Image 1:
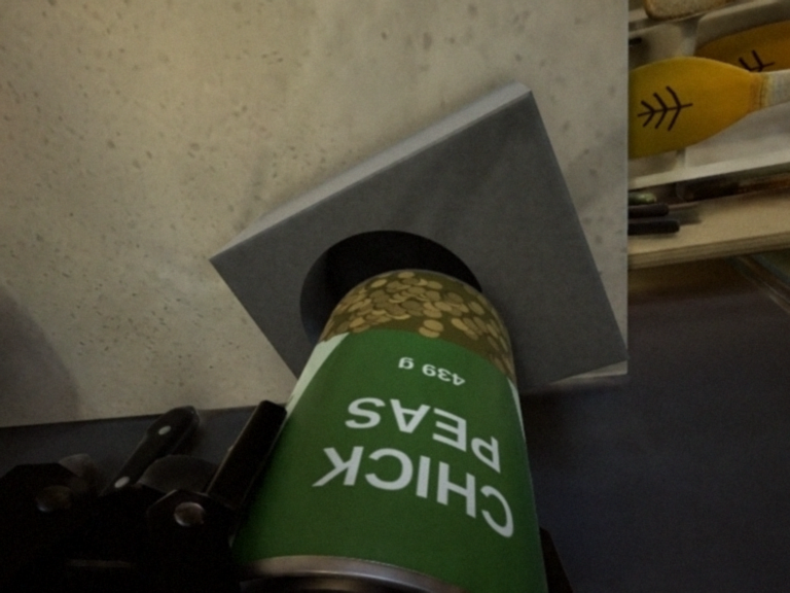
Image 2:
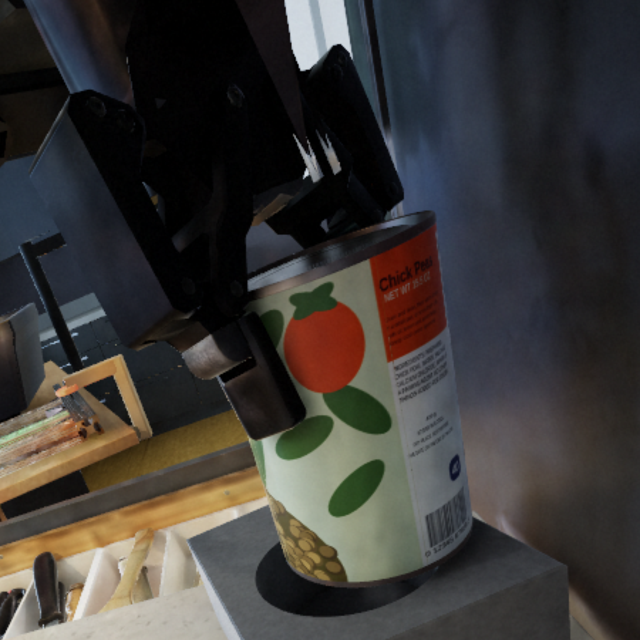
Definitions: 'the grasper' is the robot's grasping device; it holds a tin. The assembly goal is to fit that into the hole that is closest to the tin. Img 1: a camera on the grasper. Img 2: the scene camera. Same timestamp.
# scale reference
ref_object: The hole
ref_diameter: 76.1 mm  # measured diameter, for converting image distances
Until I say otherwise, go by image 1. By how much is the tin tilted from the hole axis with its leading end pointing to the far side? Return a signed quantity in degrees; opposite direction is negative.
0
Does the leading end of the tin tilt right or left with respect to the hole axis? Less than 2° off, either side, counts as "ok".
ok
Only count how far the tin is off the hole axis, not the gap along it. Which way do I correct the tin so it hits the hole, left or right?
left
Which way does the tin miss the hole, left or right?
right
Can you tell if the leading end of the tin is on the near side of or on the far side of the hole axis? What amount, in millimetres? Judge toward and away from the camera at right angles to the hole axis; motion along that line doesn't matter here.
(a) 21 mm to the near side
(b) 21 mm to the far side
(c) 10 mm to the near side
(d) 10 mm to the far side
d
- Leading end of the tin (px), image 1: (416, 351)
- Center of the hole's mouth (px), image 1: (391, 319)
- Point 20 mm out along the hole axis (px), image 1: (383, 348)
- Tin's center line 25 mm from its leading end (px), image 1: (409, 392)
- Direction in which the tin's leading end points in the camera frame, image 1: [0.14, -0.48, 0.87]
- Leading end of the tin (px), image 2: (372, 535)
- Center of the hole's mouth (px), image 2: (343, 559)
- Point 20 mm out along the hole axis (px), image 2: (332, 518)
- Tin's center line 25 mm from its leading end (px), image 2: (361, 483)
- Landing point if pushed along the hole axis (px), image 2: (374, 541)
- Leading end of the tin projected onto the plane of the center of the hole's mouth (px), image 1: (417, 347)
